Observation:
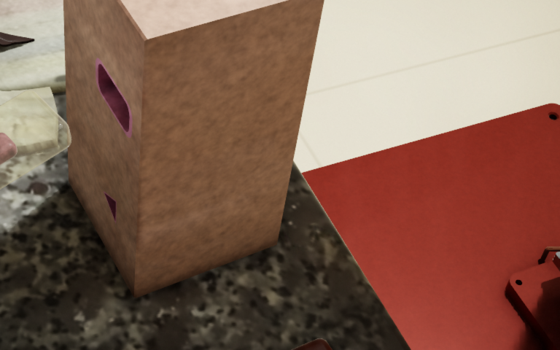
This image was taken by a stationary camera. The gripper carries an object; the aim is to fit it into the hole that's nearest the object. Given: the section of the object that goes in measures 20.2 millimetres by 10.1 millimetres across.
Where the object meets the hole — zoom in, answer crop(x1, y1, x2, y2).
crop(0, 0, 220, 220)
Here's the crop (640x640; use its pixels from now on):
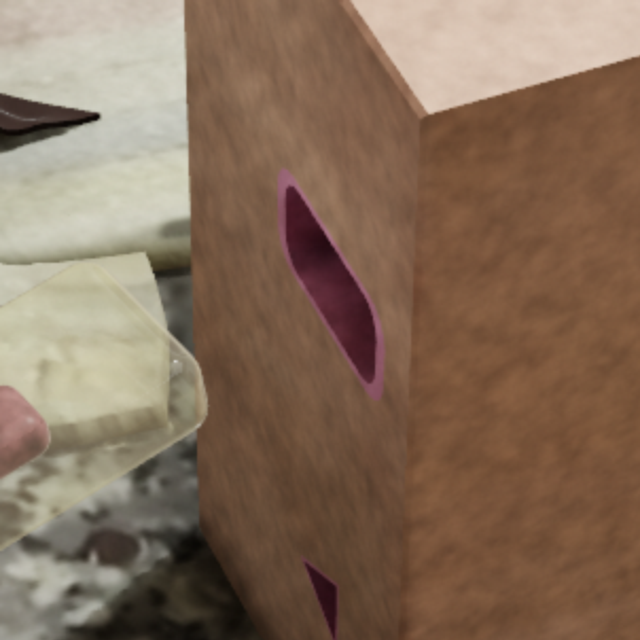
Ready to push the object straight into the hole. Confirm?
No. Swing the object's rear end 14° toward the top of the picture, pivoting on its leading end. Move the object 2.7 mm further from the camera. Then guide it straight in.
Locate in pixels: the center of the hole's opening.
(329, 284)
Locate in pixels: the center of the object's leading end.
(157, 332)
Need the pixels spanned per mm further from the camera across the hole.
3.0
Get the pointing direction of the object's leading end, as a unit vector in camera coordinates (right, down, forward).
[0.76, -0.52, 0.39]
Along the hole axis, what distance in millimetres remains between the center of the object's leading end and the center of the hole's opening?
18.6 mm
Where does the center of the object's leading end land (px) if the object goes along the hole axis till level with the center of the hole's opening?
(336, 279)
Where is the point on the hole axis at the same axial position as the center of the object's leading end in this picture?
(151, 337)
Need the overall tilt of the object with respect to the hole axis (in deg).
14
